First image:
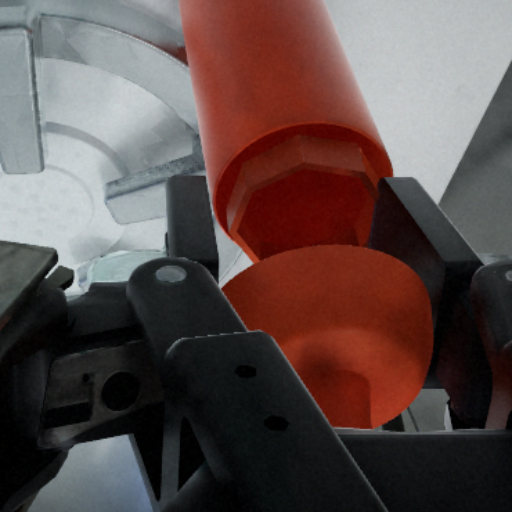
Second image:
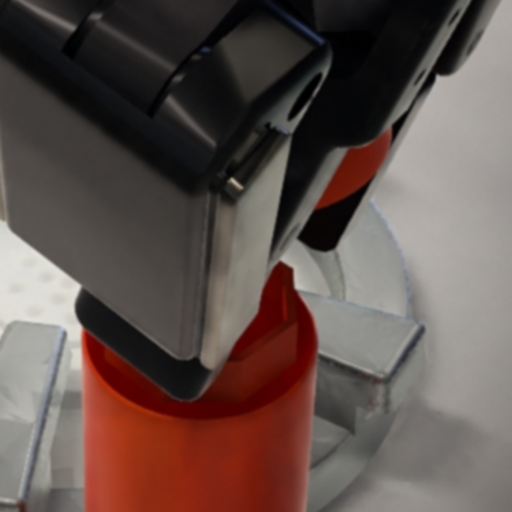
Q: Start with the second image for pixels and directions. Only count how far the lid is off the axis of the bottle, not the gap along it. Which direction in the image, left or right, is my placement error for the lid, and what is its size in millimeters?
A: Right, 8 mm
